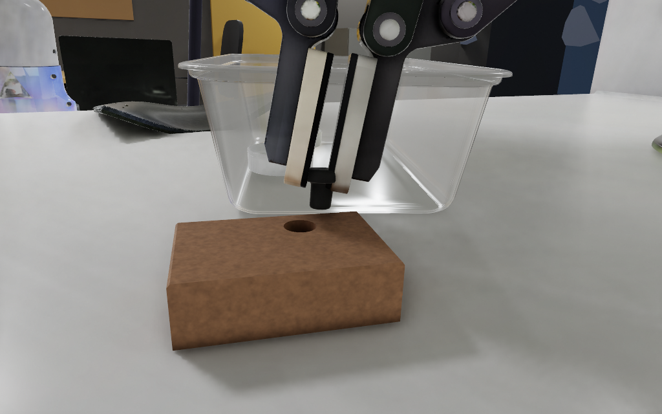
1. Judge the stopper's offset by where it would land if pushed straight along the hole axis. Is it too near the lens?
No

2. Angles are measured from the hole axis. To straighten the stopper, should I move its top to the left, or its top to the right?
Top to the left

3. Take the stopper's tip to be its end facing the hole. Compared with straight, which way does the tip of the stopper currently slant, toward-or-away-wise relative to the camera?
Toward the camera

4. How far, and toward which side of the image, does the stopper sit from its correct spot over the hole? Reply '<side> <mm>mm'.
right 5.3mm

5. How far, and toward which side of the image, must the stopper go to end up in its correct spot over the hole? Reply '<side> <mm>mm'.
left 5.3mm

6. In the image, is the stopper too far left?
No
